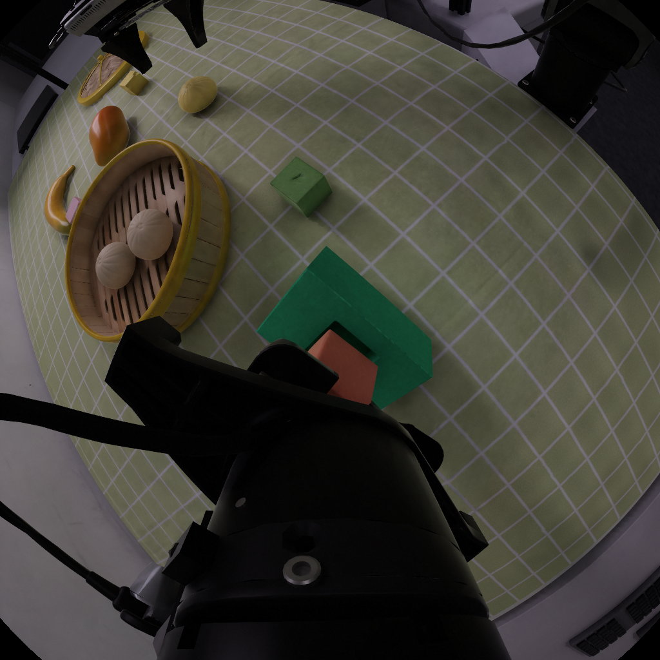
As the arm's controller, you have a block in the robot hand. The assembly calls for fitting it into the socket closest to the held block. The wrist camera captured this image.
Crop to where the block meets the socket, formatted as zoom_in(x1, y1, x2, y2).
zoom_in(290, 260, 450, 420)
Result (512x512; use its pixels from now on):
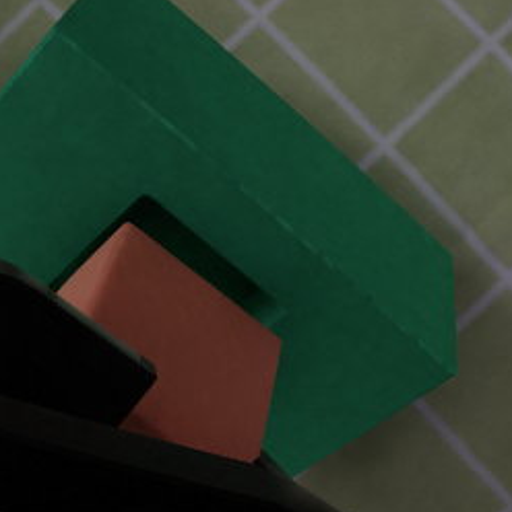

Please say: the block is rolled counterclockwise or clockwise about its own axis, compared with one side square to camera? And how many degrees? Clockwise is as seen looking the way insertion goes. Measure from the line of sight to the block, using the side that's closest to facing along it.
clockwise, 22 degrees

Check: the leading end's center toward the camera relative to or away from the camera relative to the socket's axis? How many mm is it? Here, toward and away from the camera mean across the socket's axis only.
toward, 7 mm

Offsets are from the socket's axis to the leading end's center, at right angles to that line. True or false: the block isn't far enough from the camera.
True

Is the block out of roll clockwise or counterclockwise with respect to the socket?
counterclockwise
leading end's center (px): (146, 337)
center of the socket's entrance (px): (157, 305)
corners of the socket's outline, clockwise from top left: (33, 298), (144, 191), (289, 311), (167, 402)
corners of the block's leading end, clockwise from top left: (127, 219), (285, 341), (162, 436), (17, 332)
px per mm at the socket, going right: 5.1
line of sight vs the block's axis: 42 degrees
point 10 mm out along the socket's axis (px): (145, 337)
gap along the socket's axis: 18 mm
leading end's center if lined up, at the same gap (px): (135, 363)
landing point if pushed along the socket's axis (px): (167, 280)
